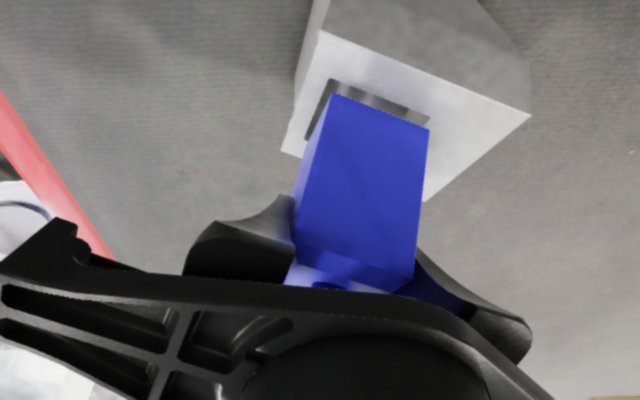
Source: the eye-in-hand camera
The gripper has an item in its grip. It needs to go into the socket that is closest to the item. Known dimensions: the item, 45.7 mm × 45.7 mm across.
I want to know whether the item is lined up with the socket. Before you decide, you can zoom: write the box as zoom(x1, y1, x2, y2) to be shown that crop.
zoom(250, 30, 550, 330)
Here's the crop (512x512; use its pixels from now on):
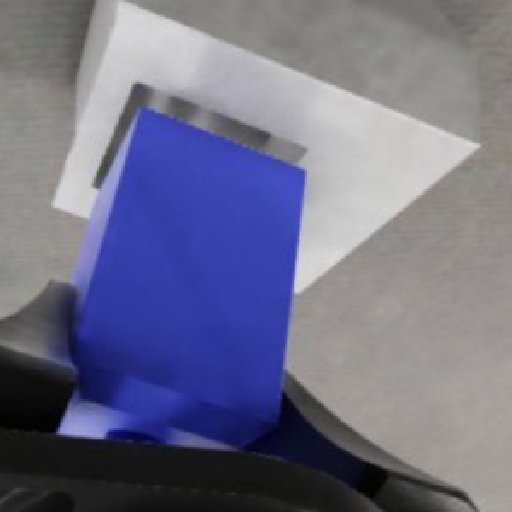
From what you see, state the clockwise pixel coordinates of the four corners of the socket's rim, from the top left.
[135, 80], [309, 148], [232, 238], [90, 187]
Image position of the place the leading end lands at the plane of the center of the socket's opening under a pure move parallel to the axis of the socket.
[195, 172]
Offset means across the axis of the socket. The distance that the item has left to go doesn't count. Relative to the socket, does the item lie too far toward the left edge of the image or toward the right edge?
It lies too far toward the right edge.
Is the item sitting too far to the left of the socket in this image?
No
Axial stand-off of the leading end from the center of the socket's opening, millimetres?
3 mm
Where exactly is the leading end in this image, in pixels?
[192, 182]
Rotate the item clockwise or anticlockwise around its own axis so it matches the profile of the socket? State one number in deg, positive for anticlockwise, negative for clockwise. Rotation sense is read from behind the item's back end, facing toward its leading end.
1.1
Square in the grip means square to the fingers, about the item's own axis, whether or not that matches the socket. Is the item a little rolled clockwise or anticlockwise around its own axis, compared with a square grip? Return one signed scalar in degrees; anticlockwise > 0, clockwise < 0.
-0.5
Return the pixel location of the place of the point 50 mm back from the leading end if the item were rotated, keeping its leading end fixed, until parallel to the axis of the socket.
[157, 341]
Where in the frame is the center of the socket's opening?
[189, 169]
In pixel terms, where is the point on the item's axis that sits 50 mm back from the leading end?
[158, 342]
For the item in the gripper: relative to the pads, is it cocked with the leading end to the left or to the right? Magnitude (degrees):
left, 0.2 degrees
